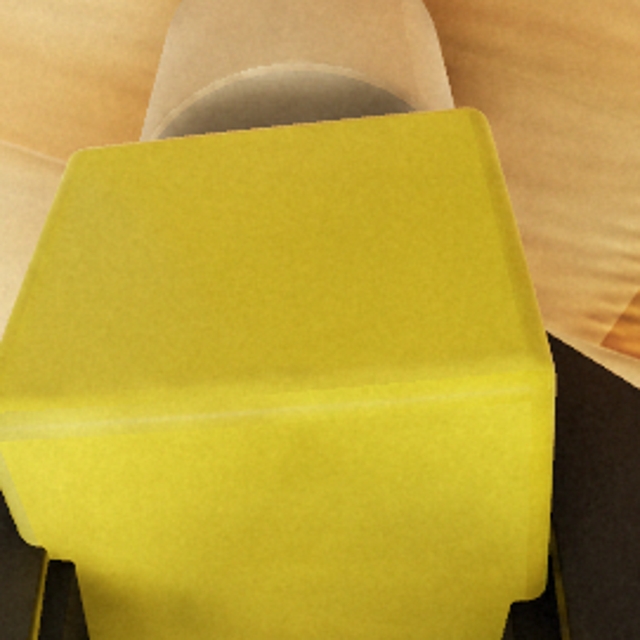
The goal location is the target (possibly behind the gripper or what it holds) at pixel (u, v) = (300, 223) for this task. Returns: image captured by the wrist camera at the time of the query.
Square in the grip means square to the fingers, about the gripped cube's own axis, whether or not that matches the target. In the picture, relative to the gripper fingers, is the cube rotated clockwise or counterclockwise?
It's rotated counterclockwise.
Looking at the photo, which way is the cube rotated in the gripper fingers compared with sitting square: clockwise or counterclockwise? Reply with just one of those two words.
counterclockwise
